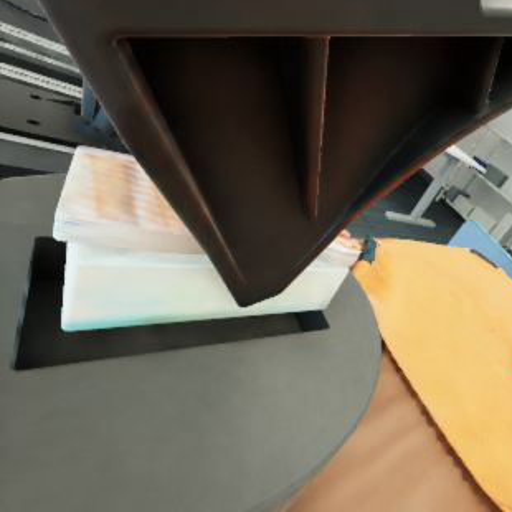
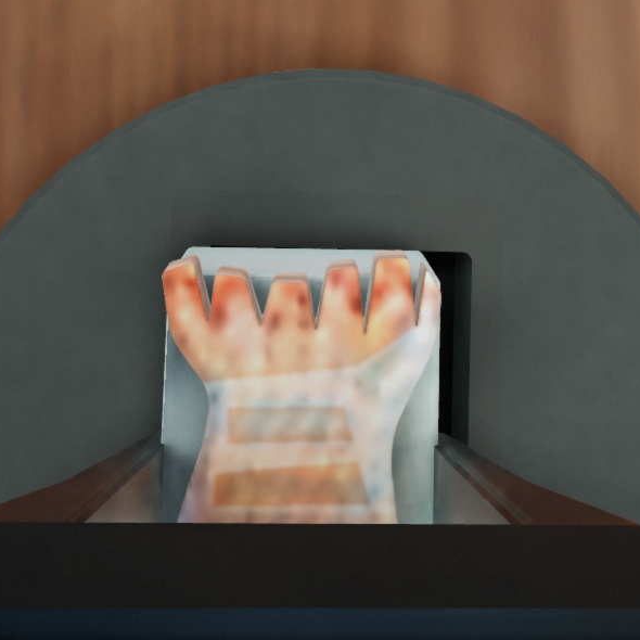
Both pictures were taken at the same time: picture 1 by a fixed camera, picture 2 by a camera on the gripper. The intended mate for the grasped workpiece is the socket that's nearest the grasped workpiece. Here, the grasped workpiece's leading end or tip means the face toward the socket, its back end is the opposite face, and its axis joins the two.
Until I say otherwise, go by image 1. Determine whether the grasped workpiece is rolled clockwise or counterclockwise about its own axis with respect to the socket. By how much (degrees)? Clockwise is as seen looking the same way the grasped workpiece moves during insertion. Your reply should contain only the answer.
Counterclockwise, 1 degree

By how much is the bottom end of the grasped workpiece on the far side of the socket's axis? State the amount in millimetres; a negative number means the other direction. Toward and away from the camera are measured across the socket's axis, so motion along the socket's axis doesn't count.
+6

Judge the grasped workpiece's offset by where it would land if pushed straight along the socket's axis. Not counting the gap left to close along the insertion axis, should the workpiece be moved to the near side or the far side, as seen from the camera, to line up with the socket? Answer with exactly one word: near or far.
near
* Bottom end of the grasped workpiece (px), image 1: x=217, y=277
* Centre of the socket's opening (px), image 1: x=208, y=290
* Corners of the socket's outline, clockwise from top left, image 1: x=34, y=235, x=294, y=254, x=330, y=328, x=8, y=372
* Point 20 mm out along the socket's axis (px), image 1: x=227, y=243
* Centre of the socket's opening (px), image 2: x=329, y=495
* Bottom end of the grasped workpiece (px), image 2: x=298, y=476
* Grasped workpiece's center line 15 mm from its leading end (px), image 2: x=297, y=519
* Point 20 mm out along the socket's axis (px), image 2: x=333, y=556
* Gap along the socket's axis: 1 mm
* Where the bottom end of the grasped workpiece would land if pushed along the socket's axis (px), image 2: x=298, y=473
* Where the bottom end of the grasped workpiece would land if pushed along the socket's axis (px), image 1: x=216, y=279
